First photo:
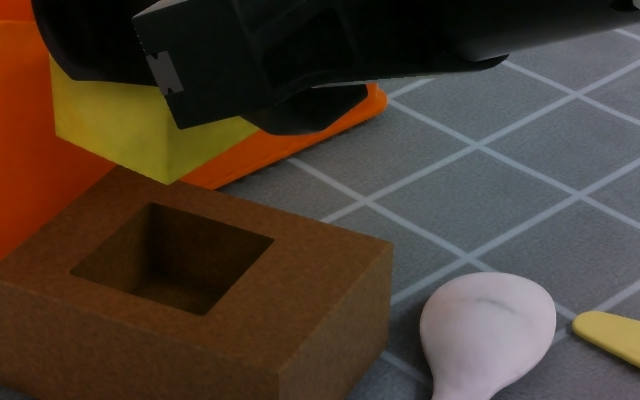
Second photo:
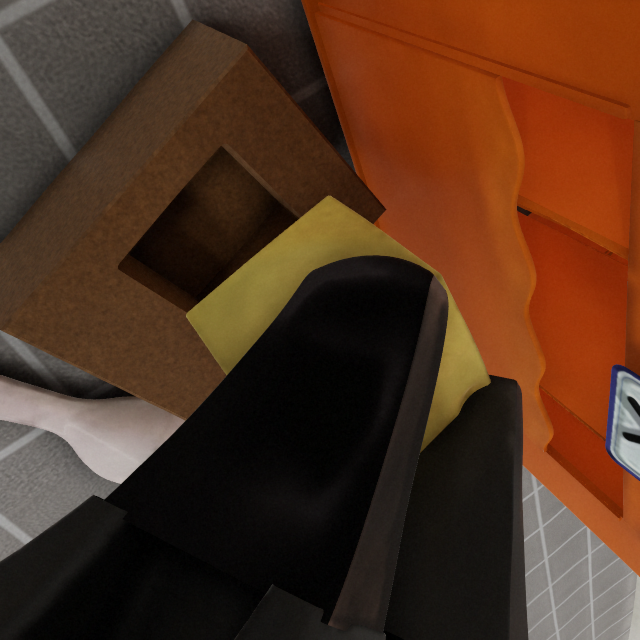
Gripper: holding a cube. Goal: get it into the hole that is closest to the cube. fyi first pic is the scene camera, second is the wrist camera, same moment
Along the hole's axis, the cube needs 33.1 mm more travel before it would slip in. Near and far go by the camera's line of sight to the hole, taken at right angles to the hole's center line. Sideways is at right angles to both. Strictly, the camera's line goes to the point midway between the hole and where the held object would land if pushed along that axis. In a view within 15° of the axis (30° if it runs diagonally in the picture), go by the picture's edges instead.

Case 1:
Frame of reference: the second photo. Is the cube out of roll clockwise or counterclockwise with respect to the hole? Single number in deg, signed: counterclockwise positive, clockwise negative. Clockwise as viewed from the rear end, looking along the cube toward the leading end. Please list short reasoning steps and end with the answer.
Across its leading end, its midline runs from (231, 366) to (363, 254)
Matched to the hole, that would run from (241, 374) to (355, 244)
So it's rolled about 11° clockwise
Answer: -11
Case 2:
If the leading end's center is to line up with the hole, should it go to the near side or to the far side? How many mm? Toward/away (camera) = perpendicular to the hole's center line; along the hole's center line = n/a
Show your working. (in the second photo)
The second photo: leading end at (298, 309), hole at (224, 248)
The first photo: leading end at (163, 131), hole at (174, 255)
Let g be the gap along the axis, d the offset away from the second photo's camera, and s the offset to the right in the second photo
s ≈ 2.1 mm
In the second photo it looks 18.5 mm out along the axis: 0.57 g + 0.82 d - 0.01 s = 18.5
In the first photo it looks 28.1 mm out along the axis: 0.83 g + 0.44 d + 0.33 s = 28.1
Solving: g = 33.3 mm, d = -0.6 mm
Answer: far side, 0.6 mm
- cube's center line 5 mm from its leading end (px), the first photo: (162, 111)
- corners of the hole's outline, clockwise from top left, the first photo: (66, 273), (149, 200), (278, 239), (202, 317)
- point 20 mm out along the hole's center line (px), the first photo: (172, 183)
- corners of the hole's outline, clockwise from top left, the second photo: (224, 140), (318, 233), (224, 338), (114, 266)
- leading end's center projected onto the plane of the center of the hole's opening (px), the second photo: (230, 241)
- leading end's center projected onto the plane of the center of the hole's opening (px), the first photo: (166, 253)
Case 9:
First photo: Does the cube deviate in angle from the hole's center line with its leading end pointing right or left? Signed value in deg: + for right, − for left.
1
